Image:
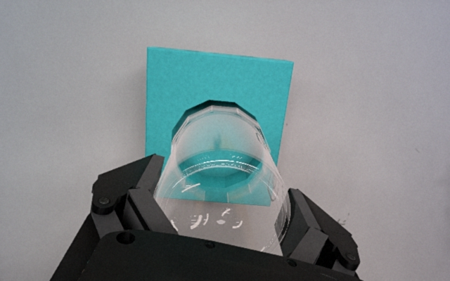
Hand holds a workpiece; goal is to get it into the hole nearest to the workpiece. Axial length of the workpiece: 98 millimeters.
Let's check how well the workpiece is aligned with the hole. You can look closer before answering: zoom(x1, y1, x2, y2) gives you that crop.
zoom(110, 40, 320, 250)
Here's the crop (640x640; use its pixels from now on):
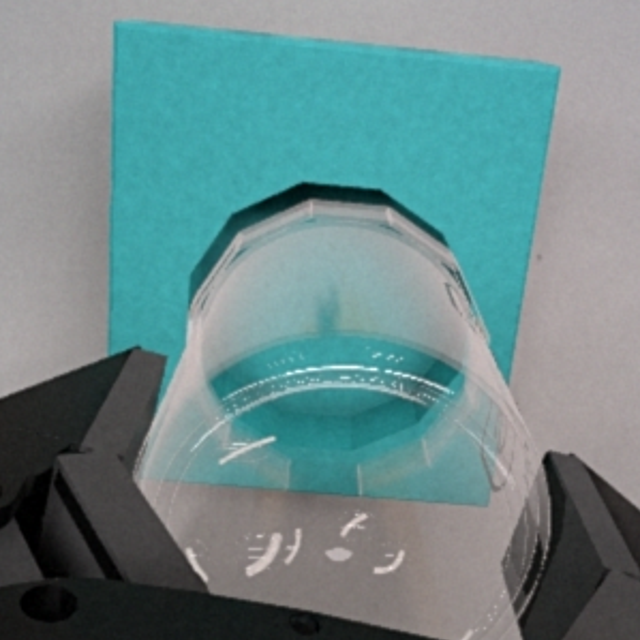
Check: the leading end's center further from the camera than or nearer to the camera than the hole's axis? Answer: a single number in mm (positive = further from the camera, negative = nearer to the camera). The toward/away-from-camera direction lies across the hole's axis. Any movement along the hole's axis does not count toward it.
3.3
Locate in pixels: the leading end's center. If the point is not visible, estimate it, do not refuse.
(335, 340)
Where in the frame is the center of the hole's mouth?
(328, 323)
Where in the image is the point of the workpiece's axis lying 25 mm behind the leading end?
(336, 376)
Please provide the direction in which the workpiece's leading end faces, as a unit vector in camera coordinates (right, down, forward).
[-0.02, -0.31, 0.95]
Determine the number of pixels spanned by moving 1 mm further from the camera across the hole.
3.5
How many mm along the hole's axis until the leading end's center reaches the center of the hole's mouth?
4.2 mm
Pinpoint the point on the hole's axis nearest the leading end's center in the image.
(328, 328)
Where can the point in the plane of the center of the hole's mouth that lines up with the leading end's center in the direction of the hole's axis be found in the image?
(335, 334)
